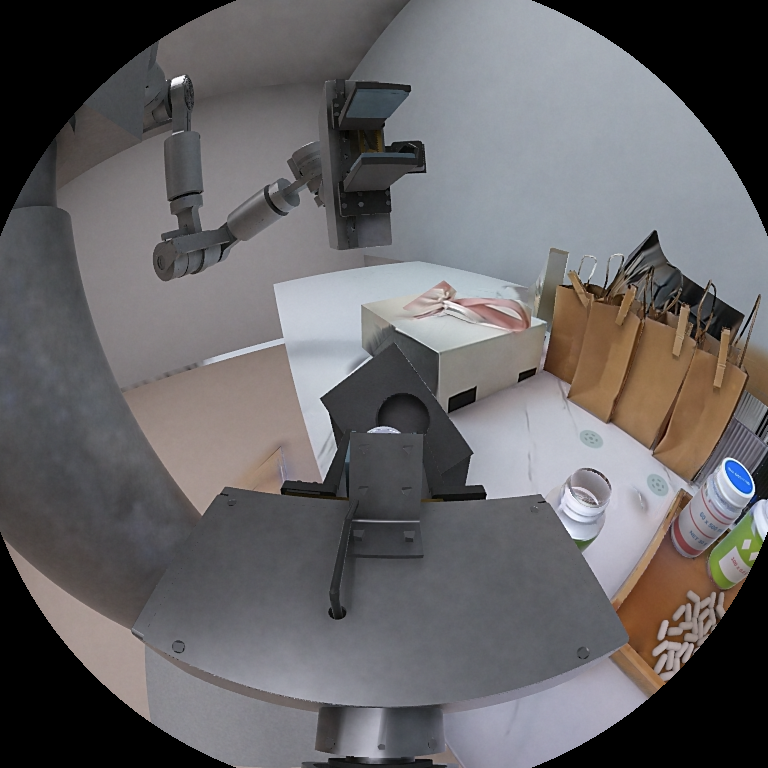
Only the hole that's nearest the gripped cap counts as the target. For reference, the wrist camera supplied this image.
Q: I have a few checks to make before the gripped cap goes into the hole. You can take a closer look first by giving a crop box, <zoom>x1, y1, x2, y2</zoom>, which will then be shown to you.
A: <zoom>290, 370, 480, 560</zoom>
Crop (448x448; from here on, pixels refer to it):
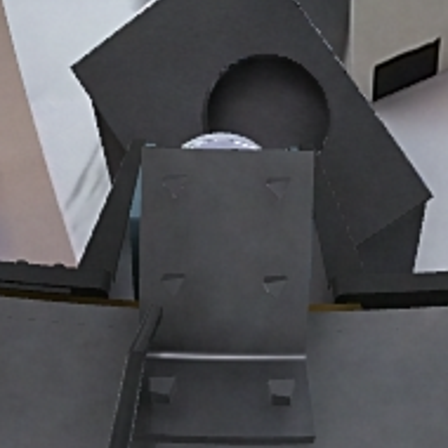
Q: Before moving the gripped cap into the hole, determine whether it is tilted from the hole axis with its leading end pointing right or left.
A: left
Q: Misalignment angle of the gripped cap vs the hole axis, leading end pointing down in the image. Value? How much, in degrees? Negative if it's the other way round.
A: -1
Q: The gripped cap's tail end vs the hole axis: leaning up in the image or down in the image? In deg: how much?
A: 1 deg down
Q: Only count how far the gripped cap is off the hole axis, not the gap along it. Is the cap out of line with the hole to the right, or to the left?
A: left
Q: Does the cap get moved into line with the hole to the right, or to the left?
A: right
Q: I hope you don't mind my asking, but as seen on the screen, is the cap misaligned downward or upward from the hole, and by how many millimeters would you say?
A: Downward, 22.8 mm
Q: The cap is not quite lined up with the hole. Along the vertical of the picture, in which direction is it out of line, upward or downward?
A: Downward
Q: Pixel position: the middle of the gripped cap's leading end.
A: (220, 193)
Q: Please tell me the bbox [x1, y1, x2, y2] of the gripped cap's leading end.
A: [158, 133, 281, 251]
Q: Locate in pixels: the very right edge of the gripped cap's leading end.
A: (282, 193)
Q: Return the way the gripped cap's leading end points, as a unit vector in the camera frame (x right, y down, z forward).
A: [-0.01, 0.00, 1.00]
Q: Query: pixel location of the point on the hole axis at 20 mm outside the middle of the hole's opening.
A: (256, 126)
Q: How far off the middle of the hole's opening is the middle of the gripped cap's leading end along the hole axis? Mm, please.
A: Unclear from nearly end-on: probably 0 to 22 mm. A side view would settle it.
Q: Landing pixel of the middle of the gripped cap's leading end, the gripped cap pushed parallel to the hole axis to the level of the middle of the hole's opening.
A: (224, 188)
